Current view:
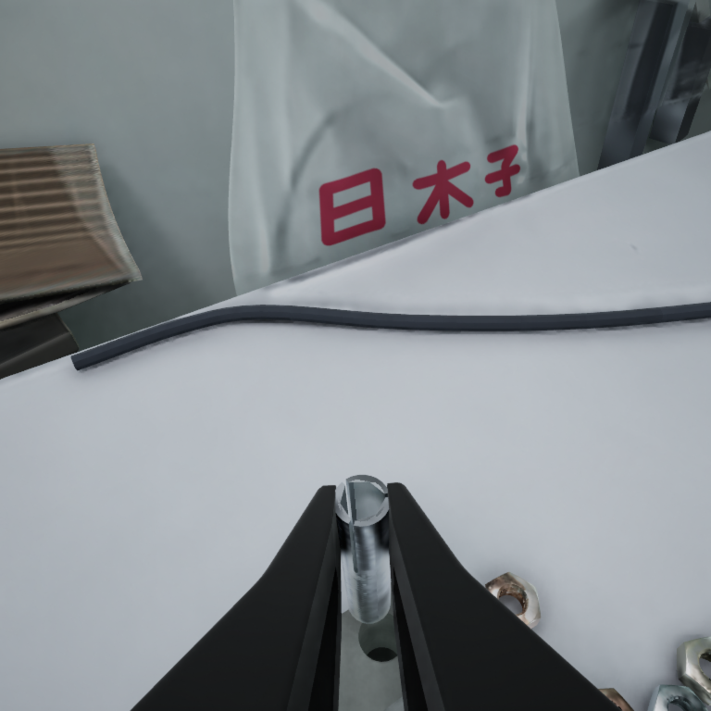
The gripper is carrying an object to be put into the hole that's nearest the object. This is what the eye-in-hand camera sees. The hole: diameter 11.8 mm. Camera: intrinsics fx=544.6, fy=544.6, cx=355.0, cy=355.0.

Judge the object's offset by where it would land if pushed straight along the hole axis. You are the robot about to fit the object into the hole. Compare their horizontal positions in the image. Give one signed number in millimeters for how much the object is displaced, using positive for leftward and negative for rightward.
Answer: +3 mm

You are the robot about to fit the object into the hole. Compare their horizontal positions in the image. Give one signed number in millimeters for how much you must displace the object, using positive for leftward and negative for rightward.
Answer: -3 mm

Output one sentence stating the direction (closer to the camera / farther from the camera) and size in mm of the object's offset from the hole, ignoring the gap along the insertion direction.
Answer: The object is 3 mm farther from the camera.

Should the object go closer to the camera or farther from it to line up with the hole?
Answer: Closer
